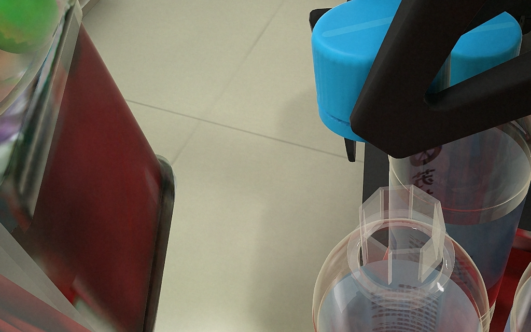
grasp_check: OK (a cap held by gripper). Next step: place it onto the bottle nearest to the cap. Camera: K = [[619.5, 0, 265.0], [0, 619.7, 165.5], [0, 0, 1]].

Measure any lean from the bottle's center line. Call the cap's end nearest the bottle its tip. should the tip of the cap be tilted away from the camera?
yes
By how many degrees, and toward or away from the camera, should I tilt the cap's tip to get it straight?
11 degrees, away from the camera.
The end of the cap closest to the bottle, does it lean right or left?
It leans right.
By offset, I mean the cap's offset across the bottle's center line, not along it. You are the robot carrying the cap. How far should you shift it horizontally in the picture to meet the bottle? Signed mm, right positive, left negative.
+4.9 mm
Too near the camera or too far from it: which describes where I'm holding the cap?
Too far from it.
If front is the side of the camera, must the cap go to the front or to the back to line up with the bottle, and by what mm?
To the front, 3.2 mm.
